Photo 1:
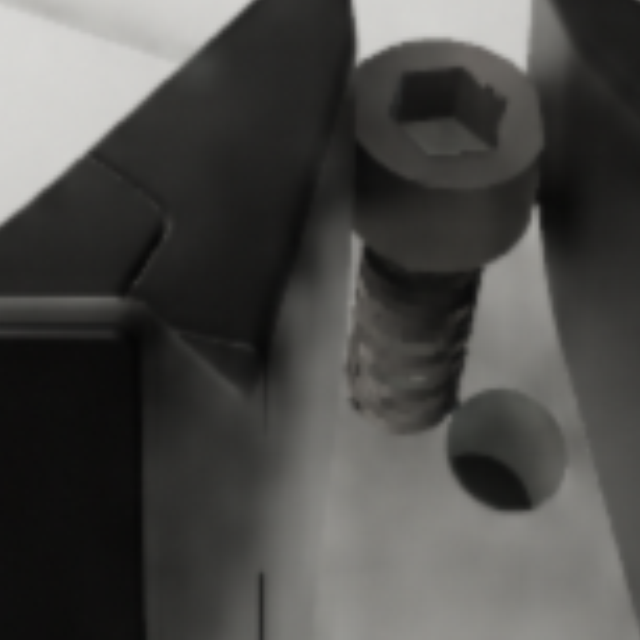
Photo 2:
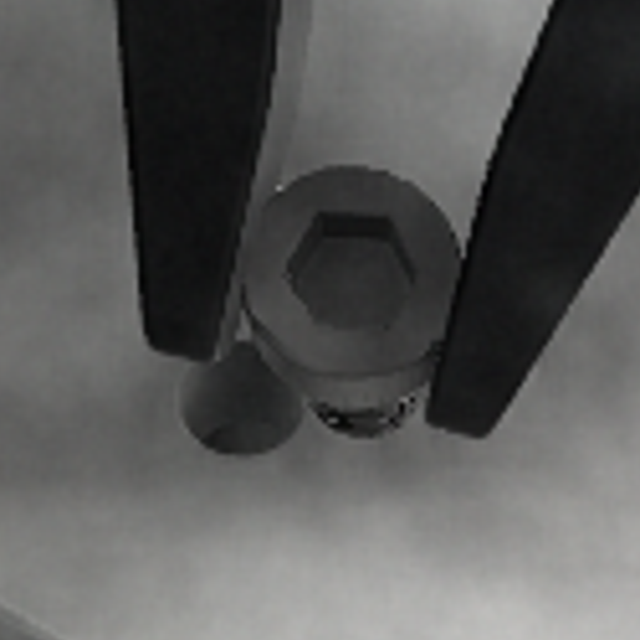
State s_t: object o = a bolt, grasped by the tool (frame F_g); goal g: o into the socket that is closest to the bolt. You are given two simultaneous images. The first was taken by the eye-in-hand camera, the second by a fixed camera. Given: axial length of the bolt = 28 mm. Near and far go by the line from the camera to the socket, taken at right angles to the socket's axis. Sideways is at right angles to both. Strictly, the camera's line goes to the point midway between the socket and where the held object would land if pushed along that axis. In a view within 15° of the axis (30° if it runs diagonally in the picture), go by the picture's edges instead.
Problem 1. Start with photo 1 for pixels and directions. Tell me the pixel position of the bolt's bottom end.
(400, 383)
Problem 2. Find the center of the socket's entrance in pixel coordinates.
(507, 448)
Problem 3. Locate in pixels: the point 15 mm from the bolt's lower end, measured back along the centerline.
(423, 247)
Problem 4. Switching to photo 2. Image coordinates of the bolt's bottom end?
(364, 382)
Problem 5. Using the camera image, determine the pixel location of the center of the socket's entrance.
(241, 397)
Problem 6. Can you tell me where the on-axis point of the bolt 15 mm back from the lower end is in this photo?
(358, 328)
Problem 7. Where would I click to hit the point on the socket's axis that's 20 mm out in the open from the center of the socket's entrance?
(230, 265)
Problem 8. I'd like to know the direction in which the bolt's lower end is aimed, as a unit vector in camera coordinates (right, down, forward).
[-0.13, 0.13, 0.98]
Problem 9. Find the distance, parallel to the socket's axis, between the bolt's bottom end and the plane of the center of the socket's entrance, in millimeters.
9.4 mm
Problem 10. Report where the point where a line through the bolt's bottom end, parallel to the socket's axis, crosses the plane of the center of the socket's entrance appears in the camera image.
(362, 437)
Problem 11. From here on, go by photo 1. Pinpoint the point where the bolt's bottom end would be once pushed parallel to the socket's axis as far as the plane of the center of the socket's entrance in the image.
(385, 431)
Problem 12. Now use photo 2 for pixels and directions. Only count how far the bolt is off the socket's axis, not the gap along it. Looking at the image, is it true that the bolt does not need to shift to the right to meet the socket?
Yes
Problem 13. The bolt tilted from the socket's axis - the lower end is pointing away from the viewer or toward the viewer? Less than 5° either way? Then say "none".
Away
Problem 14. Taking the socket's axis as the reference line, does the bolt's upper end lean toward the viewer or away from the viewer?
Toward
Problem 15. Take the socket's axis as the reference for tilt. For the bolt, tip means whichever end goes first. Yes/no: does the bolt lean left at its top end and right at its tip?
yes
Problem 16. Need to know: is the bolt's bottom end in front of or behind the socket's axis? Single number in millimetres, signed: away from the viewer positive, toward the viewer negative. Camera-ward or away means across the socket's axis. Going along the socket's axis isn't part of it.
-3.3
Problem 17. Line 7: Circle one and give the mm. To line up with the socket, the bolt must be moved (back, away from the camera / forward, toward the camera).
Back, away from the camera, 3.3 mm
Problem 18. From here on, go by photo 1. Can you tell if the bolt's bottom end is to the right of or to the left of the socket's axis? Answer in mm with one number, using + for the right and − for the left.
-8.8
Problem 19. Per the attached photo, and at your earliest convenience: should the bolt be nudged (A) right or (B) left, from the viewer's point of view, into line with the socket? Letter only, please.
A
